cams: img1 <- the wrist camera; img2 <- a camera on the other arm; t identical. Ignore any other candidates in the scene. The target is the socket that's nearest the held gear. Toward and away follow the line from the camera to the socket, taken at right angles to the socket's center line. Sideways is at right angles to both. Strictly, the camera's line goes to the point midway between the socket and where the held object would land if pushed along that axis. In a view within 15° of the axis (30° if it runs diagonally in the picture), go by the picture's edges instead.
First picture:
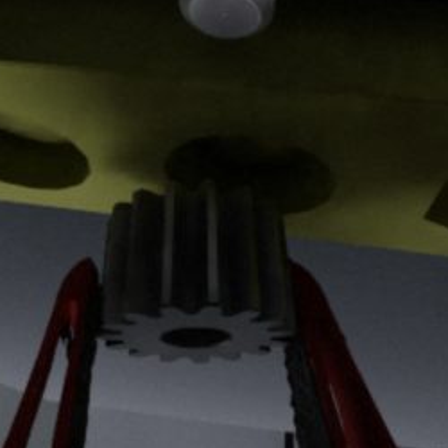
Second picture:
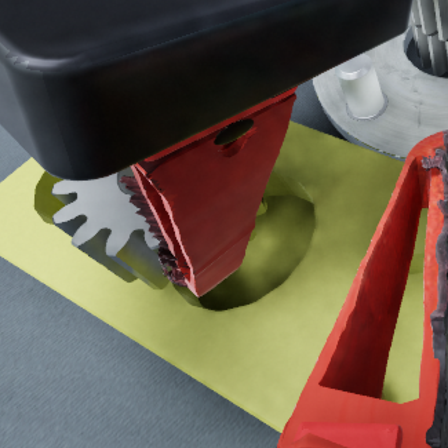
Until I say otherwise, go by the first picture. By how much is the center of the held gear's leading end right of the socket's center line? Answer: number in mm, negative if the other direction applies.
-11.5
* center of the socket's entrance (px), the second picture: (244, 234)
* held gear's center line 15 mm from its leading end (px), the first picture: (196, 285)
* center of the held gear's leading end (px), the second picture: (190, 213)
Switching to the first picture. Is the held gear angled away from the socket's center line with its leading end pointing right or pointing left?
left
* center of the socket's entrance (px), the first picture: (248, 179)
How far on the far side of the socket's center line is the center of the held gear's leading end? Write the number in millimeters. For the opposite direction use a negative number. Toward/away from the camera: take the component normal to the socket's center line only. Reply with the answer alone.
3.9
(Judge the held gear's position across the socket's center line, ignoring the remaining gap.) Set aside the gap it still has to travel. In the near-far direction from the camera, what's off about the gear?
It's too far from the camera.
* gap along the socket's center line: 11.0 mm
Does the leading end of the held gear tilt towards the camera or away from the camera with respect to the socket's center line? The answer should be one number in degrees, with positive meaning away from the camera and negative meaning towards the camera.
3
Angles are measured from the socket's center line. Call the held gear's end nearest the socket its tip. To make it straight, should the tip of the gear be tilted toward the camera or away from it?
The tip should be tilted 3° toward the camera.
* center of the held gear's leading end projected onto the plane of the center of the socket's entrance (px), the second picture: (208, 229)
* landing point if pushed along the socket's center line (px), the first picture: (202, 179)
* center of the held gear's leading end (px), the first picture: (196, 221)
